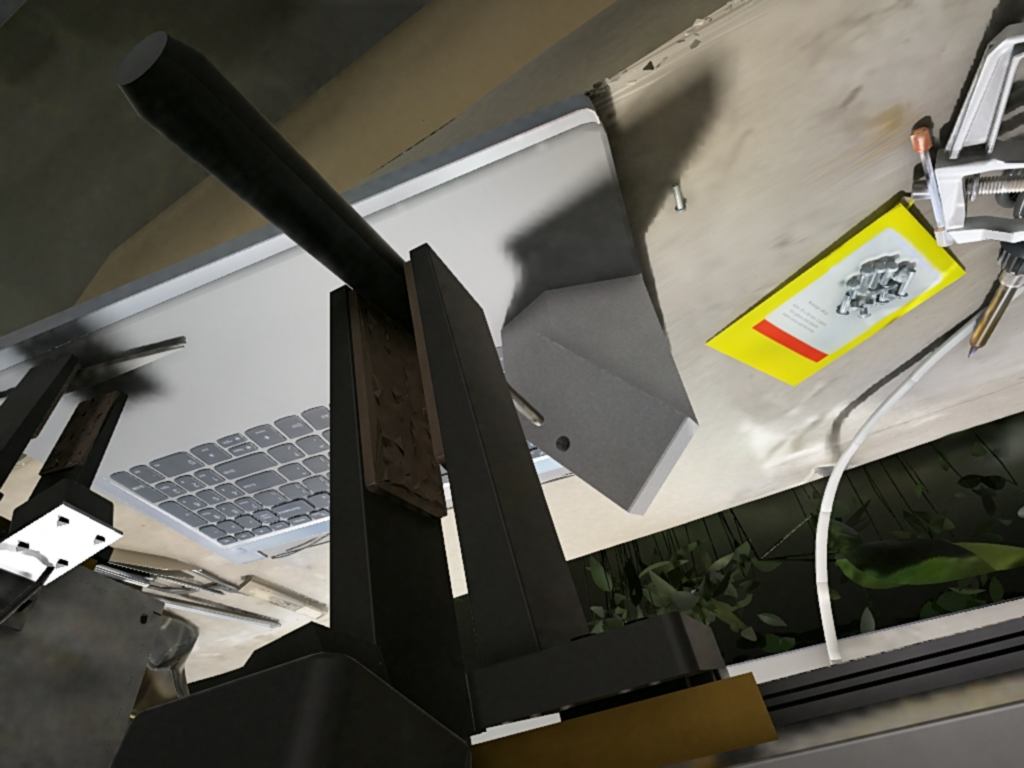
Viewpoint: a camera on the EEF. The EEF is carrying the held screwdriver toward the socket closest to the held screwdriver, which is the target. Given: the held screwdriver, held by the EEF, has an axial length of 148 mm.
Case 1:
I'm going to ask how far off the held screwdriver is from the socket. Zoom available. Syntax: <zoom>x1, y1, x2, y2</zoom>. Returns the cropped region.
<zoom>480, 360, 620, 500</zoom>
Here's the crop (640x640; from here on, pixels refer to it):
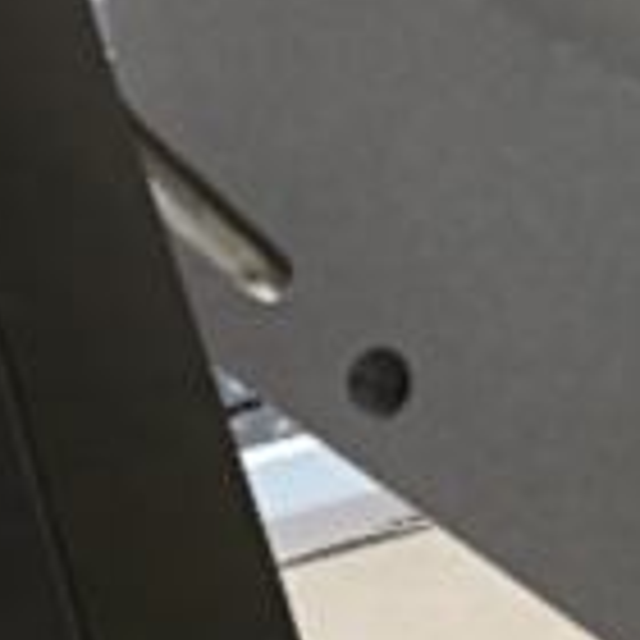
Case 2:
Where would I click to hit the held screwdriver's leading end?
(289, 293)
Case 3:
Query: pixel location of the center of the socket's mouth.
(379, 384)
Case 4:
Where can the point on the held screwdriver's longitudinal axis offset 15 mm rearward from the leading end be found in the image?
(216, 226)
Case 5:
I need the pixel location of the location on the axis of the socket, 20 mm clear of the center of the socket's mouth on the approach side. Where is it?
(269, 342)
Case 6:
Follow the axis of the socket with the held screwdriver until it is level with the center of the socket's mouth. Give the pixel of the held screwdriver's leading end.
(403, 342)
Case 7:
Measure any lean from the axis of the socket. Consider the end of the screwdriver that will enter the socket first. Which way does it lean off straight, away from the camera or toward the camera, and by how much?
Away from the camera, 2.7°
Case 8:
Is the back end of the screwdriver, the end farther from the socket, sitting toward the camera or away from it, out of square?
Toward the camera
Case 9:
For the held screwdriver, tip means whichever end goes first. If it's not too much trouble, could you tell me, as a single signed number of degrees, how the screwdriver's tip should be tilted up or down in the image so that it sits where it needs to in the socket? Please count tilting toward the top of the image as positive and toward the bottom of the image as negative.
+9.0°
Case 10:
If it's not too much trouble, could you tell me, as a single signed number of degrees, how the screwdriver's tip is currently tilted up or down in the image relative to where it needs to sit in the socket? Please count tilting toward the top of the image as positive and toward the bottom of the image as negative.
-9.0°
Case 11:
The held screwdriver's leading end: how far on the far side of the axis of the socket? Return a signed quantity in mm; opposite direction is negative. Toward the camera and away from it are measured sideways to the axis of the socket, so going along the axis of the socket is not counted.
-0.7
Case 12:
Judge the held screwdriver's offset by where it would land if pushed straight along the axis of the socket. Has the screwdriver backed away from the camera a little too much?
No
